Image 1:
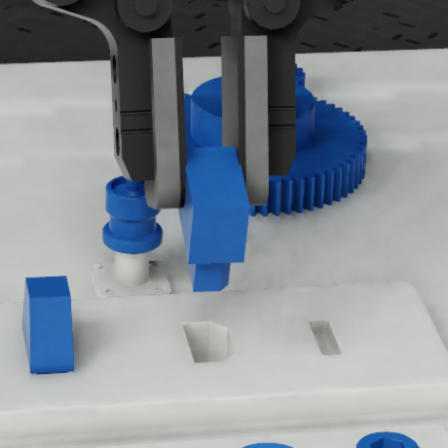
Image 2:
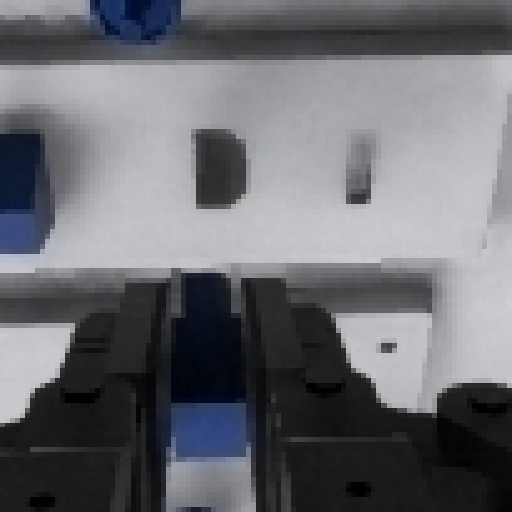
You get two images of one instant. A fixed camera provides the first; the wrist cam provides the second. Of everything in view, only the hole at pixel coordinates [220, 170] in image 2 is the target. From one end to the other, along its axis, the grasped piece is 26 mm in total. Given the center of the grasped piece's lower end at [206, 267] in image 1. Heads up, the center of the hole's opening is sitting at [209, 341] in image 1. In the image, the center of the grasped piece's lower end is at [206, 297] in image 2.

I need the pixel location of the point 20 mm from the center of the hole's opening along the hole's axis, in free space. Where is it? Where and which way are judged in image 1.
[212, 265]

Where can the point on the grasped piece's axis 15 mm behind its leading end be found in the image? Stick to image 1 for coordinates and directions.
[211, 215]

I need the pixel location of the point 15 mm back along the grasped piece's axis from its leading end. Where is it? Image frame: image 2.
[208, 372]

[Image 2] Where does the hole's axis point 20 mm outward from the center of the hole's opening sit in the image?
[221, 238]

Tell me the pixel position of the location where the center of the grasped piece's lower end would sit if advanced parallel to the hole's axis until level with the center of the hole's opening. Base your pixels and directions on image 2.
[206, 210]

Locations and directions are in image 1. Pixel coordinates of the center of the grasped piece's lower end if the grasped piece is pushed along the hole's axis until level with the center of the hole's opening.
[203, 363]

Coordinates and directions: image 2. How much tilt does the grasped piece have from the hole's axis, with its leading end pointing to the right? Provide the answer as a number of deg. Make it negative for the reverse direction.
-1

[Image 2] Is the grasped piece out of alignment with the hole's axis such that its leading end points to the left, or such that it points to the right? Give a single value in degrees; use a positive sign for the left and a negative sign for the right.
+1

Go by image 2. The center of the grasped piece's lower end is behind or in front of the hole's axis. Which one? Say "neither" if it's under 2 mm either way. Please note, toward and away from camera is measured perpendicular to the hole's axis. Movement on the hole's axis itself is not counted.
behind

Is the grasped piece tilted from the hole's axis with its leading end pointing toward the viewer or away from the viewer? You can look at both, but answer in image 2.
toward

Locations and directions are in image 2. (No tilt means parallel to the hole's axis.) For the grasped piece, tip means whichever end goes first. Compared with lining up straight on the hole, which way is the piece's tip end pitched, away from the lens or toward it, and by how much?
Toward the lens, 13°

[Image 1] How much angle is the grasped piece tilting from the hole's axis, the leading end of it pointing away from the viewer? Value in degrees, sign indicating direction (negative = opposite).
+13

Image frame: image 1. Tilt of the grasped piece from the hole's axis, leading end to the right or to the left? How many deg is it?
3° left
